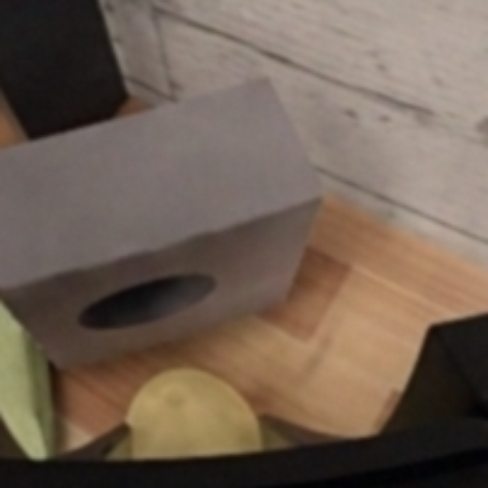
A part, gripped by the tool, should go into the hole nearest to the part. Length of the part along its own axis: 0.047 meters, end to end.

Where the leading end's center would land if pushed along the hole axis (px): [147, 307]
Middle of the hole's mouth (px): [147, 304]
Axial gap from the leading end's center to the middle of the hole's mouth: 17.5 mm
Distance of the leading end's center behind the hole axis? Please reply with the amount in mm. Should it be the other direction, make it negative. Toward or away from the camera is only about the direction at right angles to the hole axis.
2.9
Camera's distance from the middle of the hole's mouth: 16.8 cm
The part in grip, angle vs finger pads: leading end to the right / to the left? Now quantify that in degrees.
14 degrees left
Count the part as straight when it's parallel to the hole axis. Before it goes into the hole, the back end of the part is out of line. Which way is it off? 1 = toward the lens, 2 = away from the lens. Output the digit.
2
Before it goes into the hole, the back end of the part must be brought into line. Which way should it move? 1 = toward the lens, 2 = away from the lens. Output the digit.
1
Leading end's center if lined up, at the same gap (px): [168, 368]
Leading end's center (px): [168, 371]
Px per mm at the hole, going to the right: 4.0
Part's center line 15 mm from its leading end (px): [186, 427]
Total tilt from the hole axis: 6 degrees
